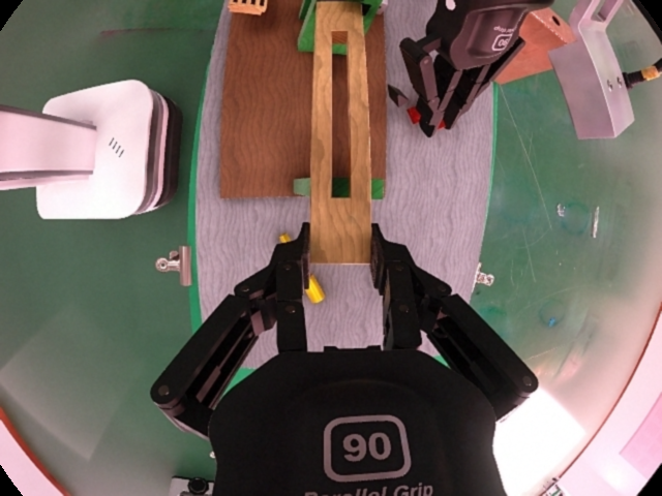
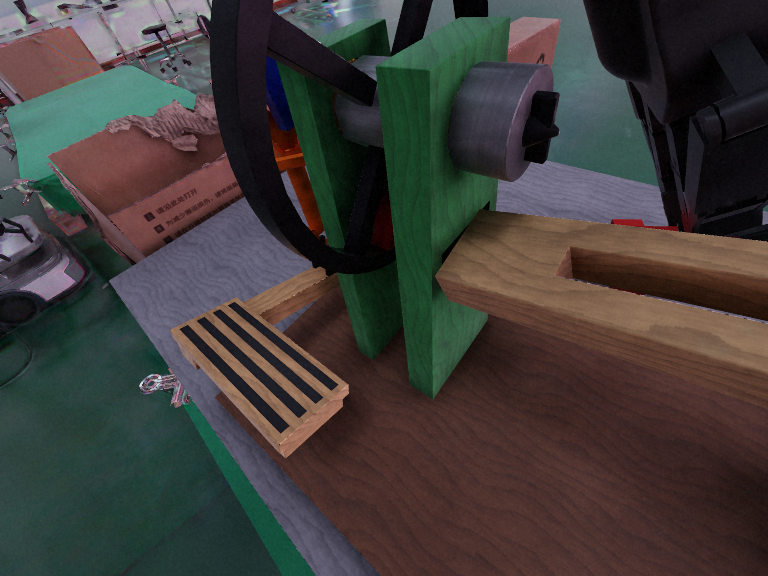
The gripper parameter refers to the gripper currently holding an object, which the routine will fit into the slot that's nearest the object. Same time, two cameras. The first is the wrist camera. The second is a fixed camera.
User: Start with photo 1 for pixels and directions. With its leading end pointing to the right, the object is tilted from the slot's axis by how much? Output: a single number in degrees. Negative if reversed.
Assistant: -1
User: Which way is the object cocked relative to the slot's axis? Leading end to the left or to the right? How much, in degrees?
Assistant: 1° left
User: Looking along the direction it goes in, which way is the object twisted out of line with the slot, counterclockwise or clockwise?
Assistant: It's twisted 12° counterclockwise out of line.
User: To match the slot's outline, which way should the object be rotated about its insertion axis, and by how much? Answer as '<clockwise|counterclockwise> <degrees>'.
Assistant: clockwise 12
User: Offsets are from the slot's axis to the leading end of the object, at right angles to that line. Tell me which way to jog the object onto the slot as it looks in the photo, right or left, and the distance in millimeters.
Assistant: Right, 6.4 millimeters
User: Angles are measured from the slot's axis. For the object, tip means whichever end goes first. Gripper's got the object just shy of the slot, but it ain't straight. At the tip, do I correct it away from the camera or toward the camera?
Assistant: Toward
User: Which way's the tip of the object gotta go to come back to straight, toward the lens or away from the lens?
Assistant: Toward
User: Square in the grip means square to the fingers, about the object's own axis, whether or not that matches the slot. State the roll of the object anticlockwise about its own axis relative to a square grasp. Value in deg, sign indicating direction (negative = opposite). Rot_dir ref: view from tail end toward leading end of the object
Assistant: +2
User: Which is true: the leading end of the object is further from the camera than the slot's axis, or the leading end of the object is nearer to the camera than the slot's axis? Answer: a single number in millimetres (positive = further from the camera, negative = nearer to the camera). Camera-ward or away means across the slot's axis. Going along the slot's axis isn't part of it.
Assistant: -1.9
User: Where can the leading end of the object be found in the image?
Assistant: (338, 7)
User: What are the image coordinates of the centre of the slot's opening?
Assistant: (346, 7)
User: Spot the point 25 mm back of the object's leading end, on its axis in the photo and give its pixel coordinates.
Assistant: (339, 27)
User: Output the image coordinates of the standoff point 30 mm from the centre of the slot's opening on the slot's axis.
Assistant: (347, 35)
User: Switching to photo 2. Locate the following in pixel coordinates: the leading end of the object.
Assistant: (463, 254)
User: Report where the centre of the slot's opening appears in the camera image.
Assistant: (467, 243)
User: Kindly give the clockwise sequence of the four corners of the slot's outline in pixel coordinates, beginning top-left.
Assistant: (489, 201), (486, 233), (443, 285), (442, 254)
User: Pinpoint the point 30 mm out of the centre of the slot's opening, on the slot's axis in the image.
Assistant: (543, 270)
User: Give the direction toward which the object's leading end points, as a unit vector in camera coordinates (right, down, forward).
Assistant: [-0.70, -0.26, 0.66]
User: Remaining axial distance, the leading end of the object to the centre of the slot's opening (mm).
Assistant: 2.1 mm
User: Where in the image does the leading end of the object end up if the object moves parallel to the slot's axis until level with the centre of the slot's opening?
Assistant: (458, 252)
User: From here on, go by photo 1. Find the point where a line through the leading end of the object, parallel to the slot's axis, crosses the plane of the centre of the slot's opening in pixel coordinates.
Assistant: (338, 5)
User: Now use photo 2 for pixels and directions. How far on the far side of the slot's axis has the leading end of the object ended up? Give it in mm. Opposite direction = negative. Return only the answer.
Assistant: -4.9
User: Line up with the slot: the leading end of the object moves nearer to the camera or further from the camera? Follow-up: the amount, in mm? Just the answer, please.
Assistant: 4.9 mm further
